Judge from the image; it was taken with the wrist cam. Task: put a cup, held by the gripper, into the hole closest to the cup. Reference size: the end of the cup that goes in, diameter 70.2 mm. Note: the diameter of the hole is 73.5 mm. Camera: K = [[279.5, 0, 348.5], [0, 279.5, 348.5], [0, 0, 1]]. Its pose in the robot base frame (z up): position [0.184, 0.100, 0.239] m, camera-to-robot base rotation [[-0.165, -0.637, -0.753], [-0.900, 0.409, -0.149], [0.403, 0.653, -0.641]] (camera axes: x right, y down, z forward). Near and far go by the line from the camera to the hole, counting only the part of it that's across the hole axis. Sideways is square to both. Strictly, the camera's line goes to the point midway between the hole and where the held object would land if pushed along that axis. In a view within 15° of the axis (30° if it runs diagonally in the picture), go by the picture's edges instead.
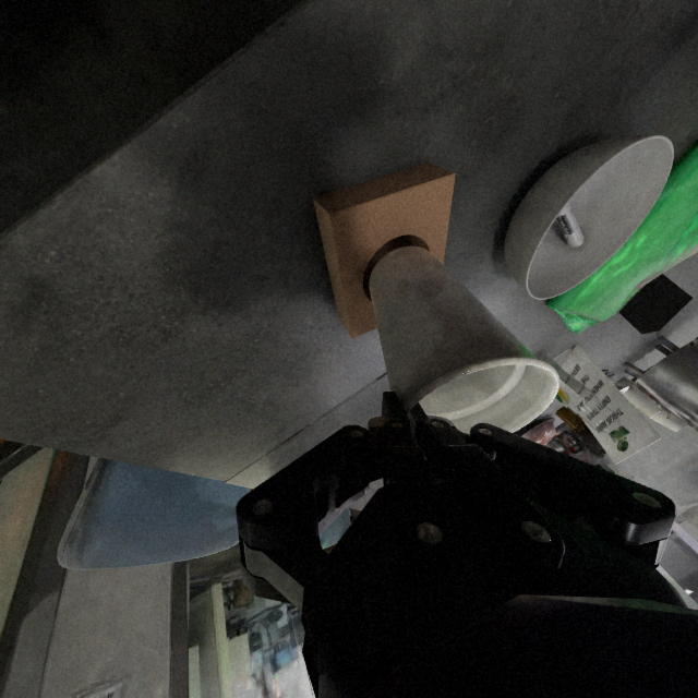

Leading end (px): (403, 278)
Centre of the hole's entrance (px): (397, 273)
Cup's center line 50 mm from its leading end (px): (420, 311)
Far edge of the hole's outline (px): (415, 290)
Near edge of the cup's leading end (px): (381, 257)
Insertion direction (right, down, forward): [-0.40, -0.65, 0.64]
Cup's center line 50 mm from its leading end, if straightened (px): (435, 309)
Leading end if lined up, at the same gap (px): (403, 278)
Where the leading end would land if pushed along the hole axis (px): (397, 273)

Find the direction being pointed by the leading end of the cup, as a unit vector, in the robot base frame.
[-0.06, -0.26, -0.96]

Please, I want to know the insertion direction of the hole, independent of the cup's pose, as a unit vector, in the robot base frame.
[0.00, 0.00, -1.00]

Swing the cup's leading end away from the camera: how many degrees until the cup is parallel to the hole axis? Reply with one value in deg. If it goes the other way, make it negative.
-11.5

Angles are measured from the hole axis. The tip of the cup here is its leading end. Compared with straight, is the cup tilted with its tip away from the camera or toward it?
It's tilted with its tip away from the camera.

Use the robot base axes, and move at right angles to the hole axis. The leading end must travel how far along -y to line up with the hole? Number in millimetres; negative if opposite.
0
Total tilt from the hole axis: 15.6°
